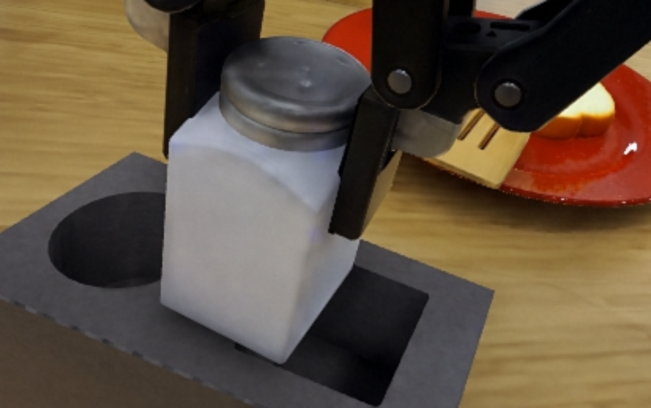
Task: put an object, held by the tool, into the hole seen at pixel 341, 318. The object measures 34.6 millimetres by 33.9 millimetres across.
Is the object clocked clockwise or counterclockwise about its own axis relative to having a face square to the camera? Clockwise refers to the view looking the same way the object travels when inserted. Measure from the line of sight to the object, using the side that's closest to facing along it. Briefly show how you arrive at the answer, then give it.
Across its bottom, its midline runs from x=207, y=256 to x=321, y=312
Square to the camera, that would run from x=193, y=279 to x=330, y=289
So it's rolled about 27° clockwise
Answer: clockwise
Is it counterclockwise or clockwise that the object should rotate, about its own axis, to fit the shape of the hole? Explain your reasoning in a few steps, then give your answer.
Across its bottom, its midline runs from x=207, y=256 to x=321, y=312
Matched to the hole, that would run from x=206, y=258 to x=322, y=310
So it's rolled about 2° clockwise
Answer: counterclockwise
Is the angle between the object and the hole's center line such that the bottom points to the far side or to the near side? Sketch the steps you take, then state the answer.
If it were straight, the object would be seen about 44° from end-on
It's seen about 39° from end-on
Its upper end leans 44 - 39 = 5° to the near side, so its bottom points to the far side
Answer: far side
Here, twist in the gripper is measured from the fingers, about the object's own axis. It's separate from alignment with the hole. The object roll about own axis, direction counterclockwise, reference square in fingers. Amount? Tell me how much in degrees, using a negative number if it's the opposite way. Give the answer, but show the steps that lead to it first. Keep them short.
Across its bottom, its midline runs from x=207, y=256 to x=321, y=312
Square in the fingers, that would run from x=206, y=258 to x=322, y=310
So it's rolled about 2° clockwise
Answer: -2
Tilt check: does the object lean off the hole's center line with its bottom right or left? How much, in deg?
left, 2 deg
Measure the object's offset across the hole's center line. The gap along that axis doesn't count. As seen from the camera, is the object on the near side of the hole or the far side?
far
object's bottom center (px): x=263, y=284
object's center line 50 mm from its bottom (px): x=291, y=133
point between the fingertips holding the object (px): x=279, y=181
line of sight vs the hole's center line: 41 deg
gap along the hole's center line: 2.5 mm
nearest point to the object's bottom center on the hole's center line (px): x=342, y=311
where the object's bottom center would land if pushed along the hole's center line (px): x=262, y=291
